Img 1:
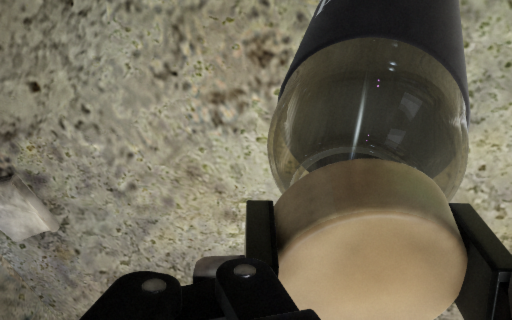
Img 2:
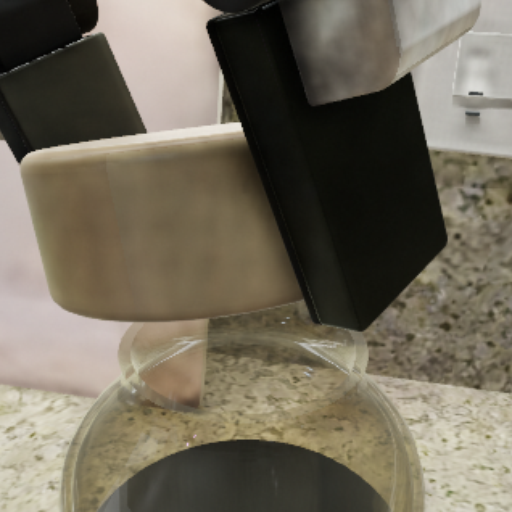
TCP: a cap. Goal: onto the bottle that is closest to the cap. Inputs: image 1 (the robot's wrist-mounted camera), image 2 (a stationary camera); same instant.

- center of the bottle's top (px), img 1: x=354, y=204
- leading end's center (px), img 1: x=356, y=225
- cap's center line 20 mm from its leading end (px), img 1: x=367, y=280
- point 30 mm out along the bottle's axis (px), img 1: x=343, y=273
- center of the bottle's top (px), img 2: x=245, y=342
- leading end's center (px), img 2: x=222, y=271
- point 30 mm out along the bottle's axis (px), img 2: x=244, y=166
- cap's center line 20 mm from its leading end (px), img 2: x=202, y=138
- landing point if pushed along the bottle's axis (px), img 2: x=223, y=347
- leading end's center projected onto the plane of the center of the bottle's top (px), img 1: x=361, y=196

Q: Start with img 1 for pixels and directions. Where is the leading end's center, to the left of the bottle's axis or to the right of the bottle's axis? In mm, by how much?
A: right, 2 mm

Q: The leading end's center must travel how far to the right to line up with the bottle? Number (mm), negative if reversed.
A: -2

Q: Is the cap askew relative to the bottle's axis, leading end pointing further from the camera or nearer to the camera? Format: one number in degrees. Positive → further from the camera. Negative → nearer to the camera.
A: -3.0

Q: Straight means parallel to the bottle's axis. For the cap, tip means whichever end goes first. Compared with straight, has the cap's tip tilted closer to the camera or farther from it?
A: Closer to the camera.

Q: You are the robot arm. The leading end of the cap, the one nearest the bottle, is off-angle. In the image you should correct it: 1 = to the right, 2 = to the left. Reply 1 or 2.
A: 1

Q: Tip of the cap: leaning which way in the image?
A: Left

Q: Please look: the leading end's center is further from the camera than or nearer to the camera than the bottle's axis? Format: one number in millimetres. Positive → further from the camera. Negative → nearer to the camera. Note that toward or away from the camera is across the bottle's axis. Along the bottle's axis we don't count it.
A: -3

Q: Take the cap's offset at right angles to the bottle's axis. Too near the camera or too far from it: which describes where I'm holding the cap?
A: Too near the camera.
